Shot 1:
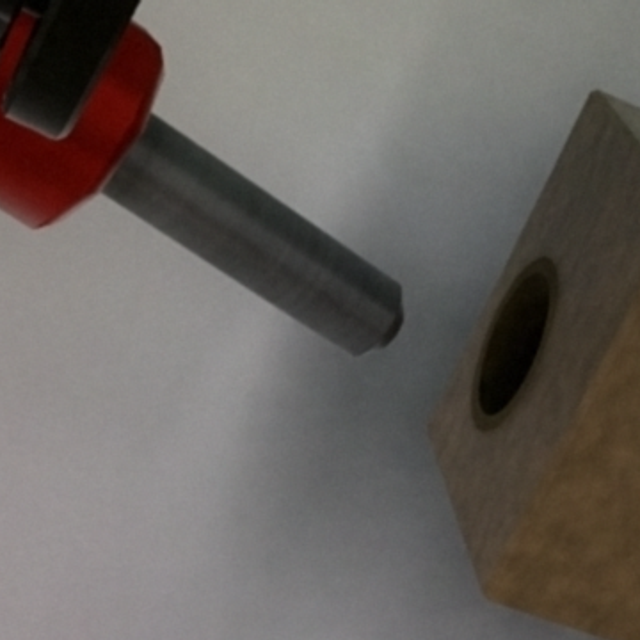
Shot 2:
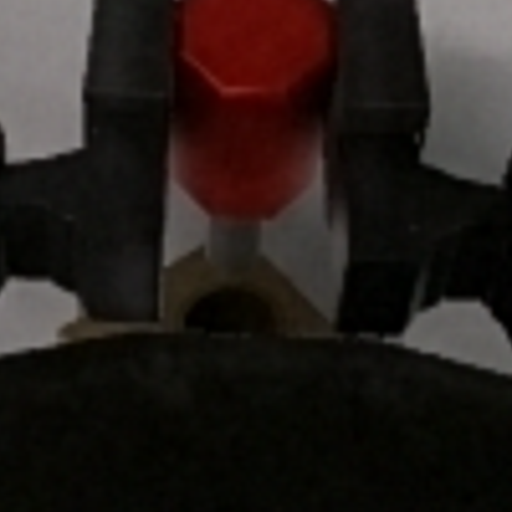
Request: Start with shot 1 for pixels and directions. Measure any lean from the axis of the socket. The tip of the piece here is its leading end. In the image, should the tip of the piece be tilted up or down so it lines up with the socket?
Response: up

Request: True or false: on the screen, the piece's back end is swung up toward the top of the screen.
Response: True

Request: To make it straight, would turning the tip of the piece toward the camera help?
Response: Yes

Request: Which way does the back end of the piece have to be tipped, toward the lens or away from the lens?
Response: Away from the lens

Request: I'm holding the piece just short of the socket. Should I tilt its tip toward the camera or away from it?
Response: Toward the camera.

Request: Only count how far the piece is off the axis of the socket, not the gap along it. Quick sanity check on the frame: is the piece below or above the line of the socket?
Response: Below

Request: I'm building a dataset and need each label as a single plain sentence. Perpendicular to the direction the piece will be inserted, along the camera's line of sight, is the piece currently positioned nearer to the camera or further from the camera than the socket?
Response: It is positioned further from the camera.

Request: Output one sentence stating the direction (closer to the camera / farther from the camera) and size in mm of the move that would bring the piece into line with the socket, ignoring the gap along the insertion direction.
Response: Move it 4.1 mm closer to the camera.

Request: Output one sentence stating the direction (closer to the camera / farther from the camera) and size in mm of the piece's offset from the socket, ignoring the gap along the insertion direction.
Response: The piece is 4.1 mm farther from the camera.
